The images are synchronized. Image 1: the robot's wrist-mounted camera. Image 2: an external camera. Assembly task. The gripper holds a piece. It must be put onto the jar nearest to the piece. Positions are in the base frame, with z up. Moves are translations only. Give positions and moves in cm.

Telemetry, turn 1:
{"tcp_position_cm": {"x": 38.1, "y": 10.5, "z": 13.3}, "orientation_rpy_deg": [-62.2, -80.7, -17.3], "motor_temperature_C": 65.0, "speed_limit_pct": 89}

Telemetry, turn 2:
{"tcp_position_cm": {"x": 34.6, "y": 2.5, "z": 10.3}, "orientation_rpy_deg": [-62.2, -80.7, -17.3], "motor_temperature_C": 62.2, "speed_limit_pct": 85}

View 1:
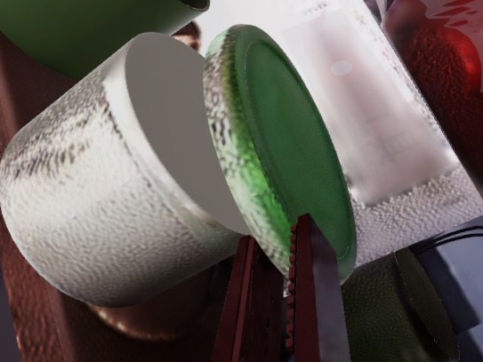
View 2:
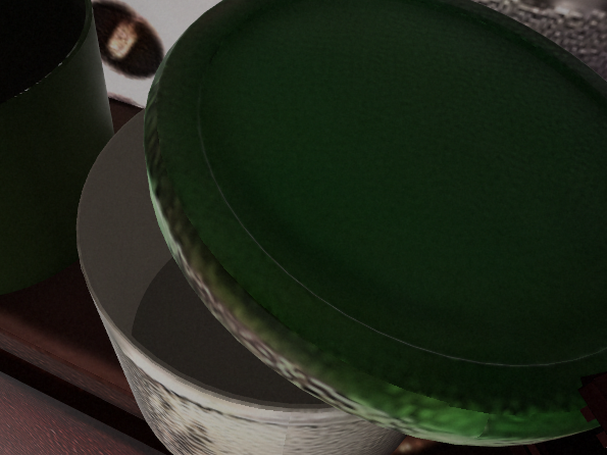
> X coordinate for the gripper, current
34.6 cm
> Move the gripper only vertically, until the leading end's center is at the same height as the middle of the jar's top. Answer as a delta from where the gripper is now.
{"x": 0.0, "y": 0.0, "z": -2.2}
